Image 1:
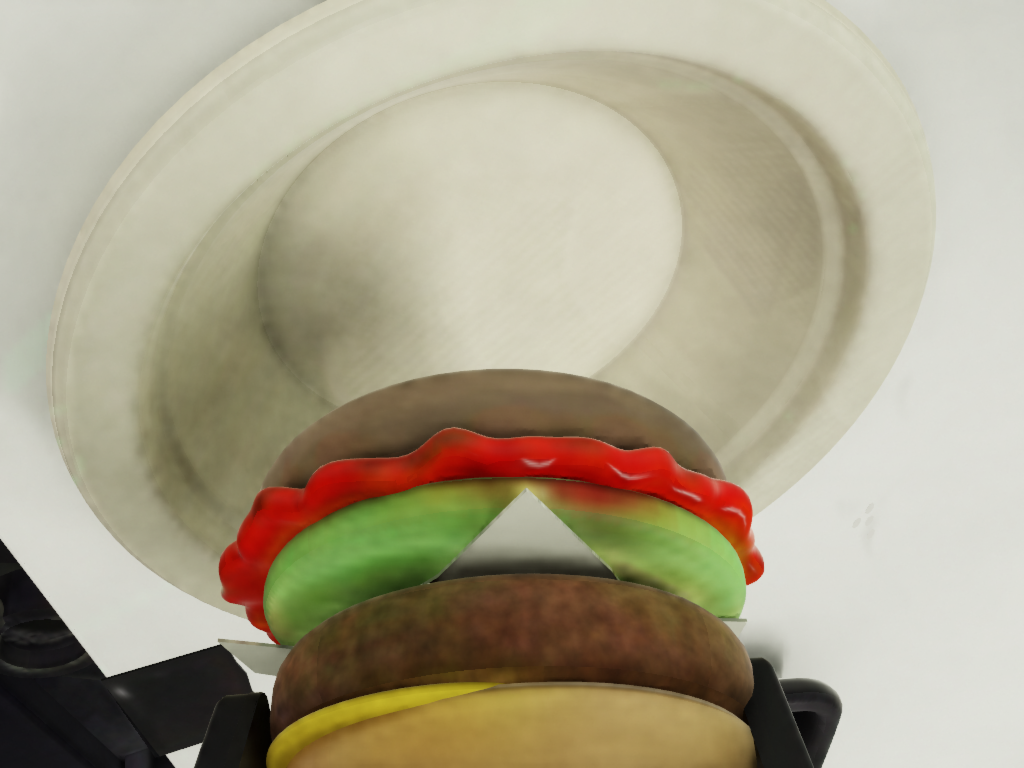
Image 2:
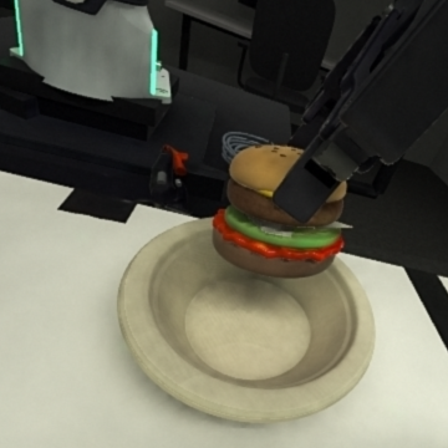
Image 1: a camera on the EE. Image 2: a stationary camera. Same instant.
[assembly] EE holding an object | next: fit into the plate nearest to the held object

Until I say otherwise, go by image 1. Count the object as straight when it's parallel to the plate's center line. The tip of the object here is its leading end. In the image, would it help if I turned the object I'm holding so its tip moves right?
No

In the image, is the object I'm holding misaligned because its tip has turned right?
Yes

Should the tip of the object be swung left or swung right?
It should be swung left.

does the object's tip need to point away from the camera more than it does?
yes

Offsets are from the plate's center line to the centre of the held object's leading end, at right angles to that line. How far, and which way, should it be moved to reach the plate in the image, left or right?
13.3 mm right
